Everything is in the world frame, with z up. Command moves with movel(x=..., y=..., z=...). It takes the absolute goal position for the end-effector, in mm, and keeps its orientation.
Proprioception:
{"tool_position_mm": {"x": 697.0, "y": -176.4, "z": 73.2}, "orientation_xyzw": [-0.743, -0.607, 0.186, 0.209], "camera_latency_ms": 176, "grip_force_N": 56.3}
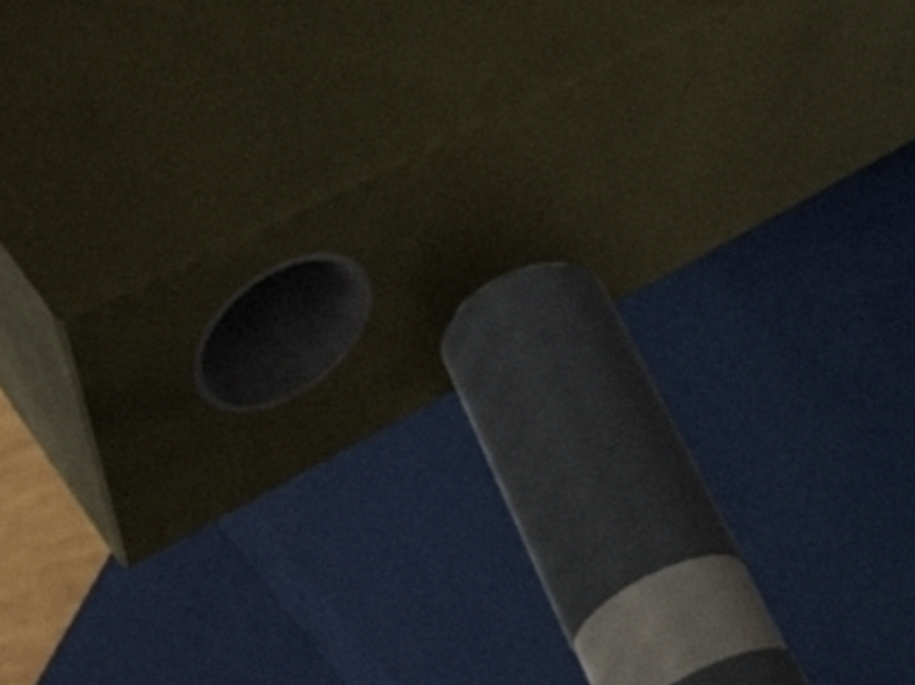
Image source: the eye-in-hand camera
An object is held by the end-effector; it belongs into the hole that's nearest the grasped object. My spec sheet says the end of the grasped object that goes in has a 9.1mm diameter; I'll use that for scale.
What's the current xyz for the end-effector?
{"x": 697.0, "y": -176.4, "z": 73.2}
